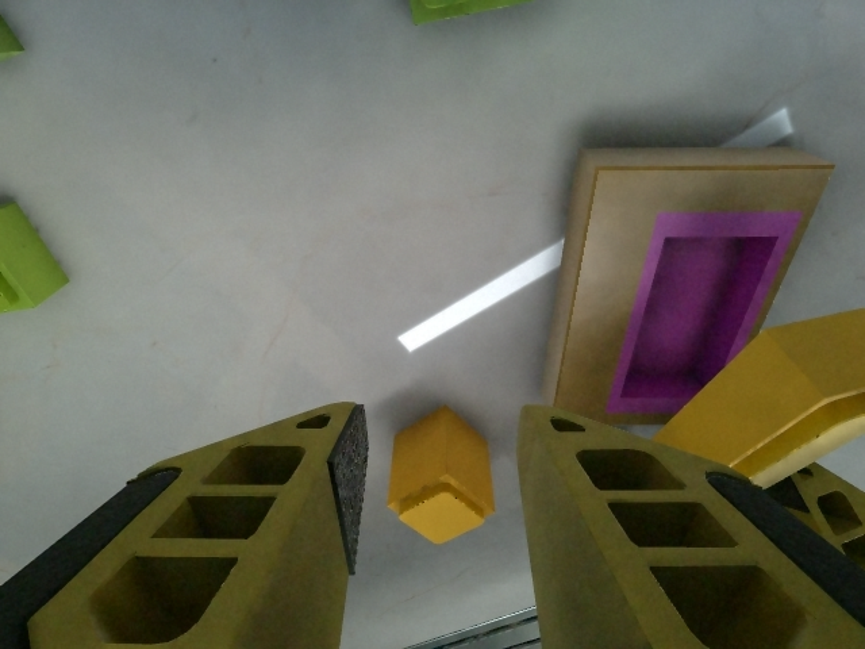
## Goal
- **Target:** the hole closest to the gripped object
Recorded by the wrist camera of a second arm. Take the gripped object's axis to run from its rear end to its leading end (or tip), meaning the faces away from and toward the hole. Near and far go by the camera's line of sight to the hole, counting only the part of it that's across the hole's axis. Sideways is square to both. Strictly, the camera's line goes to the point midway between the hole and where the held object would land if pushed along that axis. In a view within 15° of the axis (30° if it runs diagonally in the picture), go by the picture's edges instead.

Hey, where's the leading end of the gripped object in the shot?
[737, 386]
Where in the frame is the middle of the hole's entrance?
[690, 326]
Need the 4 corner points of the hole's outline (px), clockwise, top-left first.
[665, 236], [779, 236], [710, 398], [619, 398]
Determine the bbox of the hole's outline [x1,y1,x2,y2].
[619, 236, 779, 398]
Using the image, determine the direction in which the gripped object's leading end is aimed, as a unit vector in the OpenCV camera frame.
[-0.28, -0.76, 0.58]
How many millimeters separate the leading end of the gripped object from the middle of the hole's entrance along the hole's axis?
30.9 mm
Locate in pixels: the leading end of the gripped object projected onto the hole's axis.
[736, 386]
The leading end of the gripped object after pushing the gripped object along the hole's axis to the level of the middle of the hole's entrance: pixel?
[690, 327]
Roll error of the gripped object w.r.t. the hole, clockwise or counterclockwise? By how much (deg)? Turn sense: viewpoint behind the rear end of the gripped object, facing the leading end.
Clockwise, 4°
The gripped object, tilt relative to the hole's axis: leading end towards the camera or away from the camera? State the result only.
Towards
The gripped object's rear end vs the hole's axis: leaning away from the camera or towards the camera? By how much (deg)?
Away, 25°
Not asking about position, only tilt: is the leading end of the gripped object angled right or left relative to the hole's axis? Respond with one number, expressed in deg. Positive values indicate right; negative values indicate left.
0
